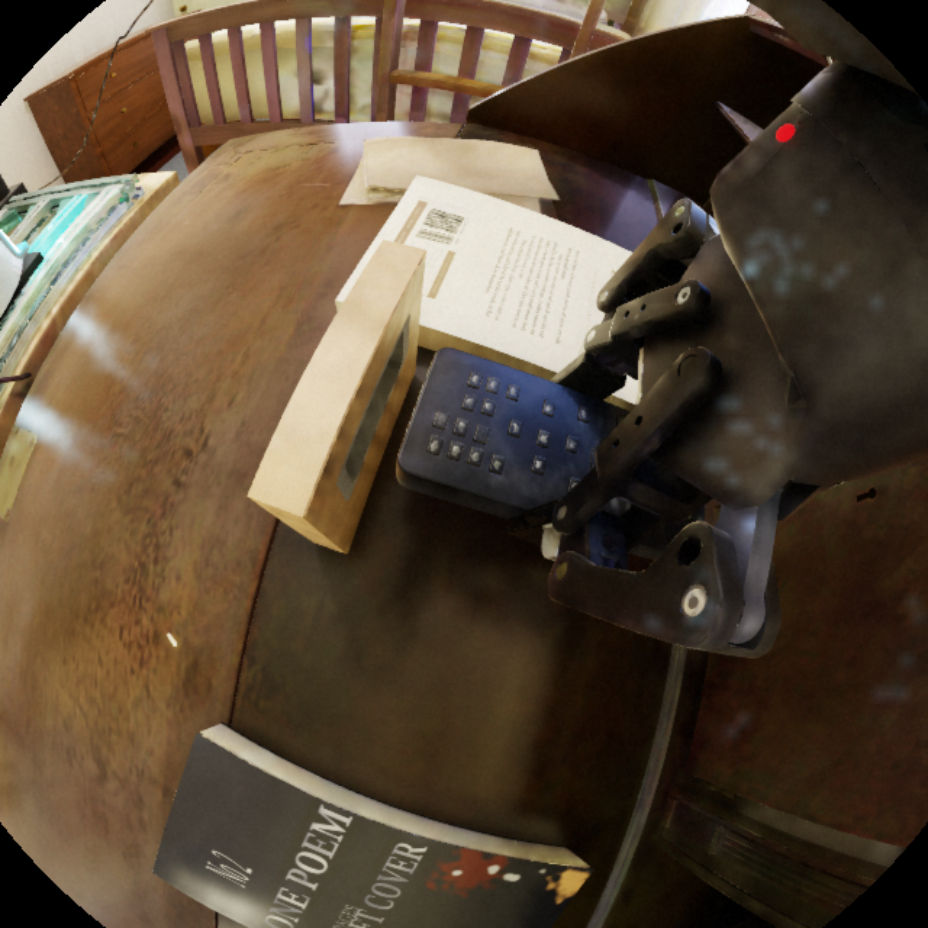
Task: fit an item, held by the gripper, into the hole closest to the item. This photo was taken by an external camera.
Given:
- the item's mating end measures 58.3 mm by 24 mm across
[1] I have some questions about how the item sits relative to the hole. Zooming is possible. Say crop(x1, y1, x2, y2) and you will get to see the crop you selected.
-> crop(310, 250, 630, 570)
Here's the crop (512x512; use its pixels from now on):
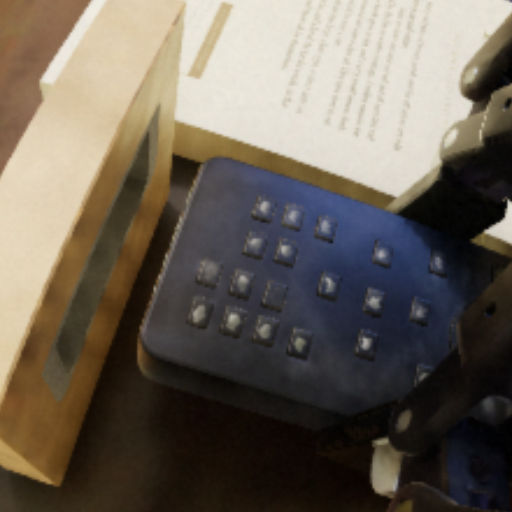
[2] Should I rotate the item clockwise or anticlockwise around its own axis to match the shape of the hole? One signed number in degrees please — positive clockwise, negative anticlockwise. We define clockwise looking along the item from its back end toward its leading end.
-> -1
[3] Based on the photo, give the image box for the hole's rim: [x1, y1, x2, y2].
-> [55, 125, 150, 378]
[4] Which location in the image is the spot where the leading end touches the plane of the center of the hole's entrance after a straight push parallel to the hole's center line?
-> (117, 245)
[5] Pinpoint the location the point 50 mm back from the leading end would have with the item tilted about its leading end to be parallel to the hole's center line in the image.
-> (355, 320)
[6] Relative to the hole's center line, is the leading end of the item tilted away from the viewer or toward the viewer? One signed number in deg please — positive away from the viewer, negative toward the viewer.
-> -1
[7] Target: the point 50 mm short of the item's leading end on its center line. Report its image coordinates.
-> (355, 320)
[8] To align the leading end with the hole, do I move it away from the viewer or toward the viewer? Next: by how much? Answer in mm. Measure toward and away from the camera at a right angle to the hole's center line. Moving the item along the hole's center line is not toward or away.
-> Hard to tell from this view: probably between 13 mm toward and 1 mm toward. I'd look again from closer, or from another side.
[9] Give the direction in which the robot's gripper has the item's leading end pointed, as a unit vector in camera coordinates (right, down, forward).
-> [-0.95, -0.30, -0.07]
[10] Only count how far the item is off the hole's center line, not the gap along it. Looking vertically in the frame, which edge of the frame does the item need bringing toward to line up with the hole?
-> The bottom edge
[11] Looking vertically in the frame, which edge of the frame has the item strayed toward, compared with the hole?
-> The top edge
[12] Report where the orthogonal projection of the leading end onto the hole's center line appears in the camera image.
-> (161, 266)
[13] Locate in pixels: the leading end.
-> (168, 261)
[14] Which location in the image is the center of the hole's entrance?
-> (107, 250)
